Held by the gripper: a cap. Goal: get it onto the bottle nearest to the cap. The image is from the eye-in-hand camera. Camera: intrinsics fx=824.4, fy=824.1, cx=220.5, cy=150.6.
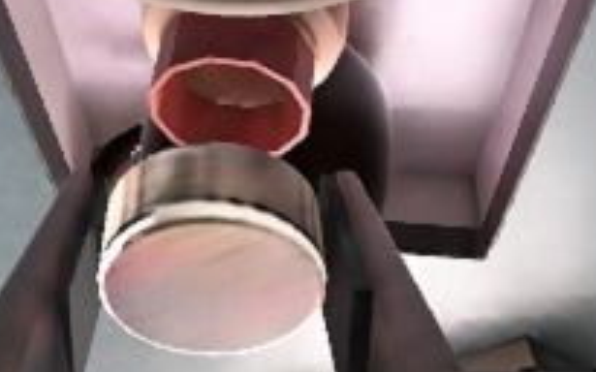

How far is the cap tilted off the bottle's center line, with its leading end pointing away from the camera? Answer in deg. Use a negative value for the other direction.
+11
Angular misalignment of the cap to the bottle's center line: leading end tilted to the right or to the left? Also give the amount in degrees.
left, 6°
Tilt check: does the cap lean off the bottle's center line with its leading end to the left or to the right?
left
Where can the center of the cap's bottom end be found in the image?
(213, 215)
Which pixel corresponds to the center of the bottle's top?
(228, 113)
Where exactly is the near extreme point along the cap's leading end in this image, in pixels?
(223, 138)
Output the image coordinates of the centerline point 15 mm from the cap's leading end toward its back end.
(212, 276)
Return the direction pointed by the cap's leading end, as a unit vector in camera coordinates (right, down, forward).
[0.01, -0.69, 0.73]
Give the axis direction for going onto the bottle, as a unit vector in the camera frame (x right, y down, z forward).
[0.13, -0.80, 0.58]
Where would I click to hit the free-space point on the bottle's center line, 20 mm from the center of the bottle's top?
(216, 191)
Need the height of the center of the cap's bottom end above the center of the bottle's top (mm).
26.0 mm
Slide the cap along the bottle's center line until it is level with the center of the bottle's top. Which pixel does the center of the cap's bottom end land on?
(230, 112)
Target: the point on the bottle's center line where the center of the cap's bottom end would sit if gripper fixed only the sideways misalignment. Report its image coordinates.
(212, 216)
